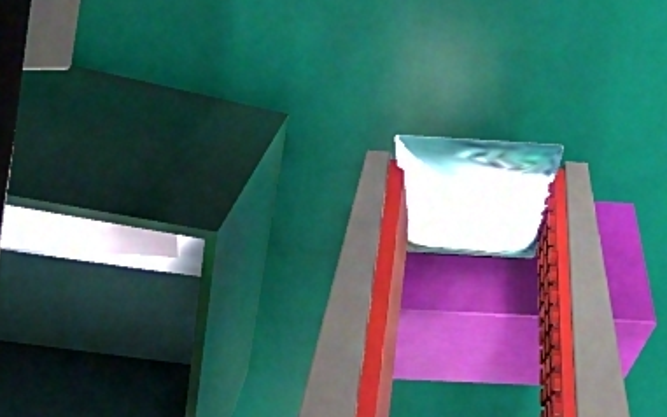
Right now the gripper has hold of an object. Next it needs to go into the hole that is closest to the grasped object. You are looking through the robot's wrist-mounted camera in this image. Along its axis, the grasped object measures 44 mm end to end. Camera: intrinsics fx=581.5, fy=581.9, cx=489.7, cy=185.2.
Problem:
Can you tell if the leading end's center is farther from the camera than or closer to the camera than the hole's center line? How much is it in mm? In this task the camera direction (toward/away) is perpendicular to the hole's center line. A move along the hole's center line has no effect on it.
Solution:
4.0 mm closer

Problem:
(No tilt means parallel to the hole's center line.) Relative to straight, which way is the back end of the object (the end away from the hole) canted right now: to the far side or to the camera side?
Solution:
Camera side

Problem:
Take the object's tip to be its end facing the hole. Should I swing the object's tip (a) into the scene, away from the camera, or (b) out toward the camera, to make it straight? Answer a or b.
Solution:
b
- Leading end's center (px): (470, 253)
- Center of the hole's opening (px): (471, 244)
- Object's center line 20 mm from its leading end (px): (474, 210)
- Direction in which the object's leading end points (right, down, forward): [-0.07, 0.58, 0.81]
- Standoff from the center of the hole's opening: 1.6 mm
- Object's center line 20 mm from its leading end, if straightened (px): (474, 202)
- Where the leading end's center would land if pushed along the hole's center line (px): (470, 257)
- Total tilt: 6°
